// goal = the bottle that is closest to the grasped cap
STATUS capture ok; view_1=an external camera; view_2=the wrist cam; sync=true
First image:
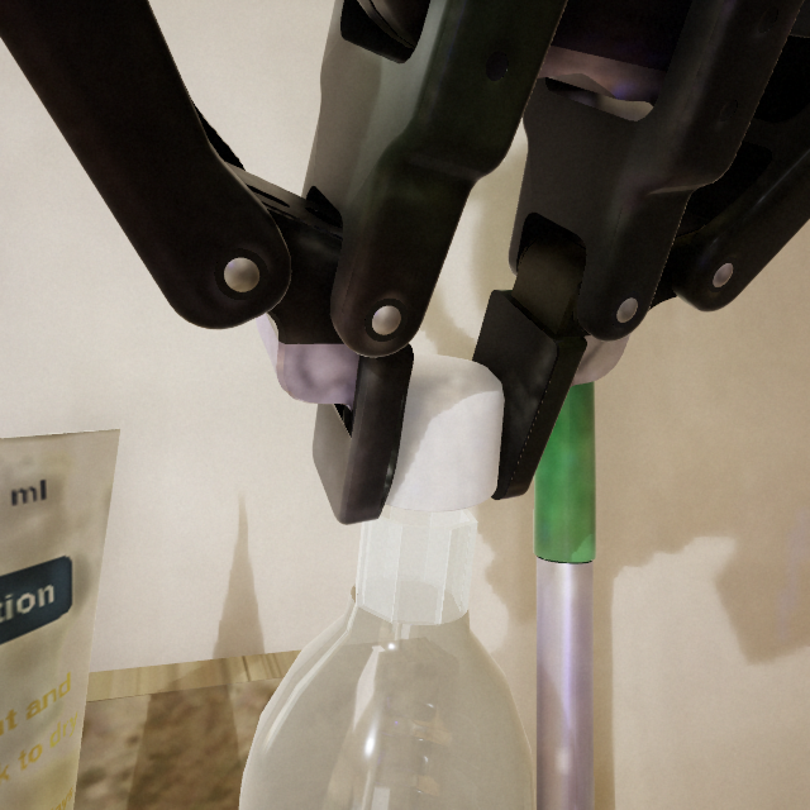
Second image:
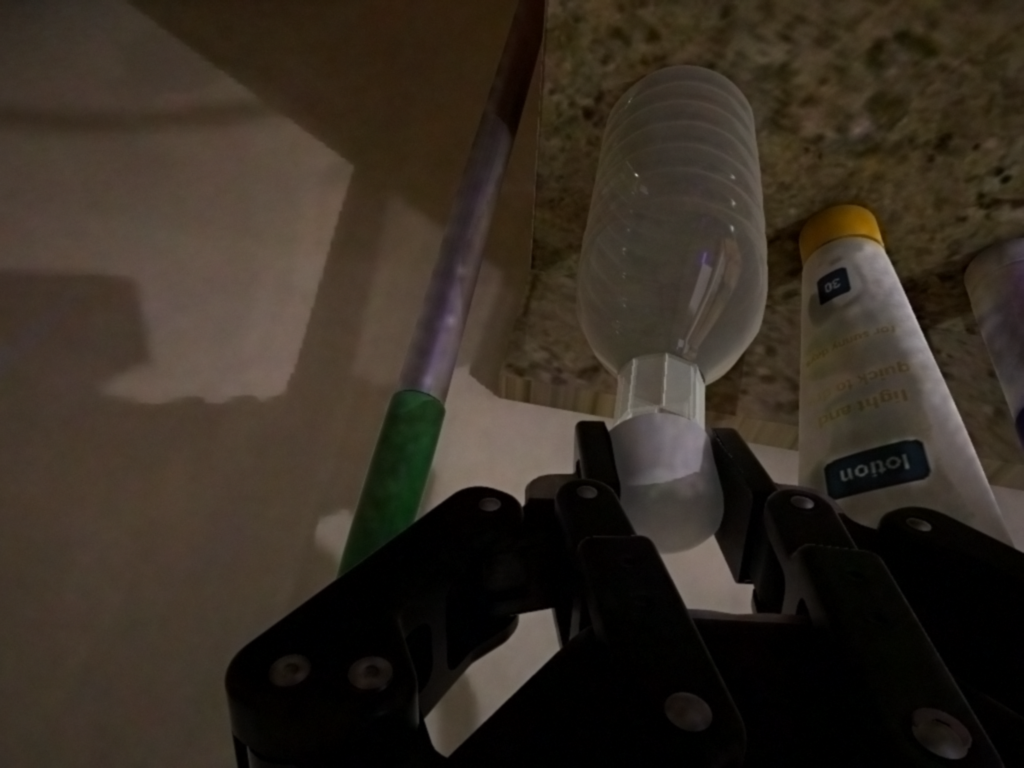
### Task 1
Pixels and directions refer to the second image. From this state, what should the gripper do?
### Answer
Tilt the grasped cap's rear end 10° to the left and 10° away from the viewer, pivoting on its leading end. Then push it straight on.
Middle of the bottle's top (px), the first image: x=419, y=511
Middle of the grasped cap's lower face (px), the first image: x=423, y=478
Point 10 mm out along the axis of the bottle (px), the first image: x=425, y=461
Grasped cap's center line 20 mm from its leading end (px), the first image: x=430, y=381
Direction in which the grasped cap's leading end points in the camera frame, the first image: [-0.05, 0.95, 0.31]
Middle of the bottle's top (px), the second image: x=657, y=433
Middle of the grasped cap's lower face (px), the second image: x=654, y=454
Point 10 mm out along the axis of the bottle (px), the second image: x=655, y=464
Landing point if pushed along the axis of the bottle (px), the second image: x=655, y=434
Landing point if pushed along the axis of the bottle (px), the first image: x=420, y=510
